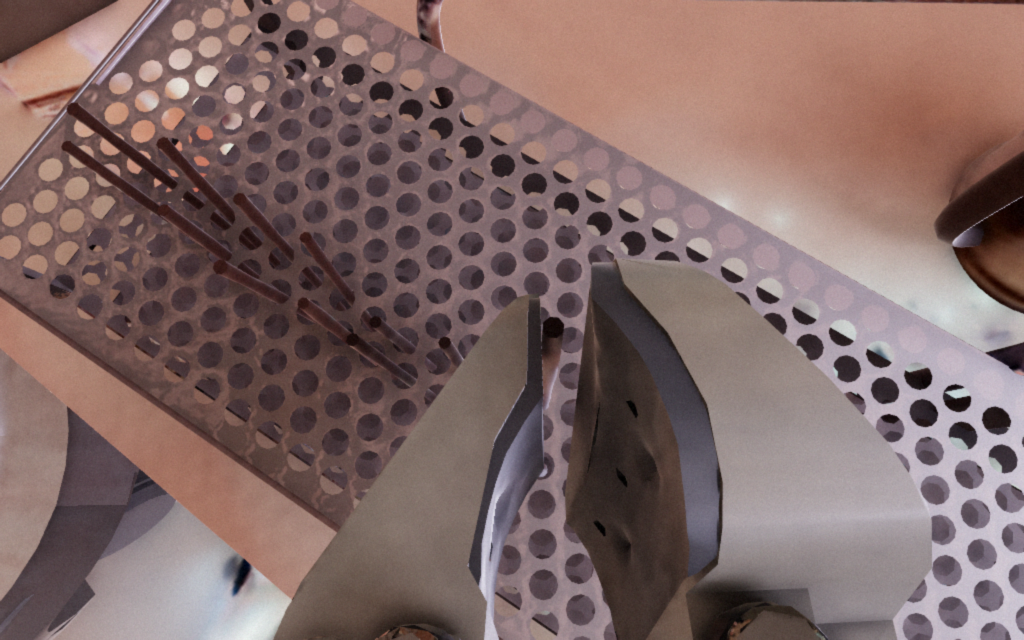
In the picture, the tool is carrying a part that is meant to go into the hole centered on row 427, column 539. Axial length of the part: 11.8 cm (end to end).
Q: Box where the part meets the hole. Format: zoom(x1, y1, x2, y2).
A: zoom(470, 350, 580, 460)
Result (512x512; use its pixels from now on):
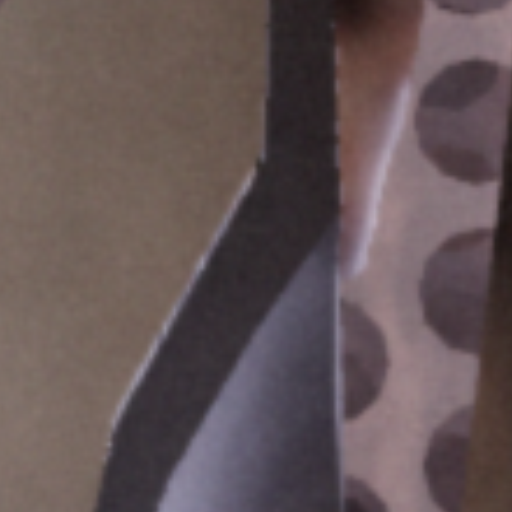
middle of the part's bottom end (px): [340, 254]
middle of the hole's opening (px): [325, 361]
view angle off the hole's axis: 4°
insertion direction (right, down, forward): [0.04, 0.23, 0.97]
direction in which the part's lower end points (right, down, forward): [0.03, 0.20, 0.98]
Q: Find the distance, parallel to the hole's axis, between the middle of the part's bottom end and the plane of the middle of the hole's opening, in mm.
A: Hard to tell from nearly end-on: about 0 to 20 mm. A side view would help.
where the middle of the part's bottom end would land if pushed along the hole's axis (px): [340, 261]
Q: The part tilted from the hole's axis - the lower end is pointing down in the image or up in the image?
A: up
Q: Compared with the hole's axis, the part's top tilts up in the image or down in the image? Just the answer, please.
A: down
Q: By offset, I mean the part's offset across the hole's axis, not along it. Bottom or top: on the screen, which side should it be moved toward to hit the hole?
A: bottom
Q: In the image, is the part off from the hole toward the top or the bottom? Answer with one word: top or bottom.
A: top
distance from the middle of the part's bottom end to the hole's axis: 6.3 mm
